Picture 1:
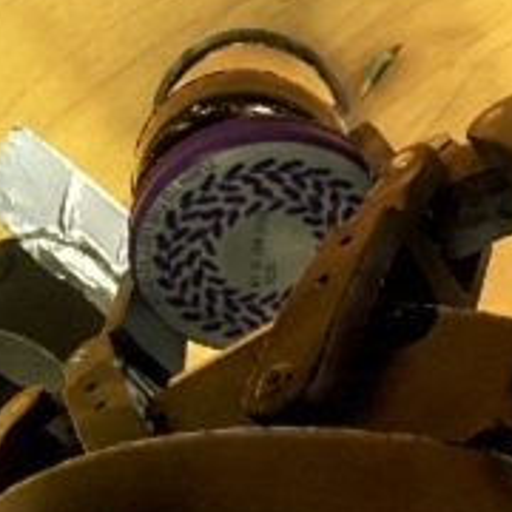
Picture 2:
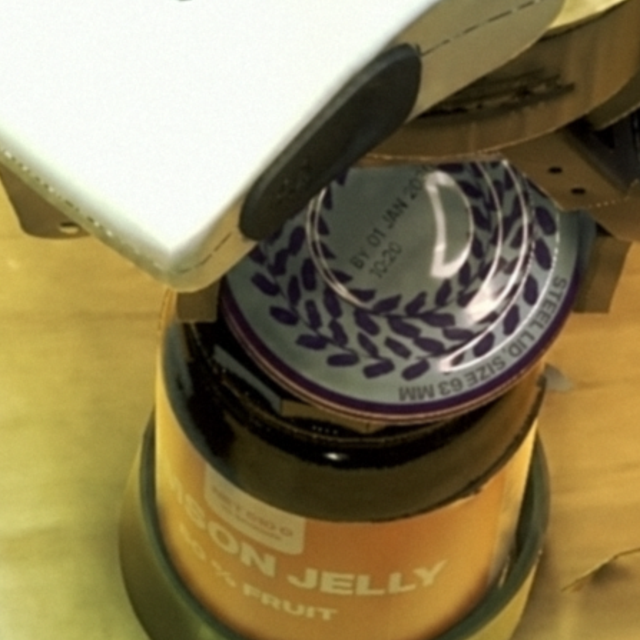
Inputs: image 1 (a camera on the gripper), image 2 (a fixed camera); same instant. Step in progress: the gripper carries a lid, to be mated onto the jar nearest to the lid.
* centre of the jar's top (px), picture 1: (241, 221)
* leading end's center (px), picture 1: (261, 235)
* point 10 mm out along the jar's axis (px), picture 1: (239, 235)
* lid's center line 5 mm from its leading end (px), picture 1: (264, 247)
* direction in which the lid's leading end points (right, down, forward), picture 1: [-0.15, -0.52, 0.84]
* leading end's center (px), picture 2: (396, 235)
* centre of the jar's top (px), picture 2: (360, 263)
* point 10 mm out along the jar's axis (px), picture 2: (362, 238)
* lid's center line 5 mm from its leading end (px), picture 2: (397, 230)
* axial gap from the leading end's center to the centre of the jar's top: 0.0145 m
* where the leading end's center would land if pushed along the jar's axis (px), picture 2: (392, 272)
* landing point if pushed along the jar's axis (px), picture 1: (262, 215)
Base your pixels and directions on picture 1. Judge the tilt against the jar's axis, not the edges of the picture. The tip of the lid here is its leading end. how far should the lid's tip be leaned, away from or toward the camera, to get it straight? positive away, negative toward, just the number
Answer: +13°
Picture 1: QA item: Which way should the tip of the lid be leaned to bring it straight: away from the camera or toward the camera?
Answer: The tip should be leaned 13° away from the camera.
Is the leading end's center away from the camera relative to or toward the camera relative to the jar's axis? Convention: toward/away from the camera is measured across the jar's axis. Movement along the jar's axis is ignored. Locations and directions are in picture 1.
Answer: toward
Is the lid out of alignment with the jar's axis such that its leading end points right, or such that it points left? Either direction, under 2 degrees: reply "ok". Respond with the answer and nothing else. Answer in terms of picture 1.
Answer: left
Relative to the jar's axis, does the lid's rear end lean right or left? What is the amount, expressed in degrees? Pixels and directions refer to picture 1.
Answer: 10 degrees right
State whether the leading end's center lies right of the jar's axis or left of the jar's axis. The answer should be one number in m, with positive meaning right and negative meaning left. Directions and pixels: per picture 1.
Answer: 0.0055
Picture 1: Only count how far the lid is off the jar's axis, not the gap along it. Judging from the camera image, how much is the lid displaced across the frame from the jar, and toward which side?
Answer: 5.5 mm toward the right
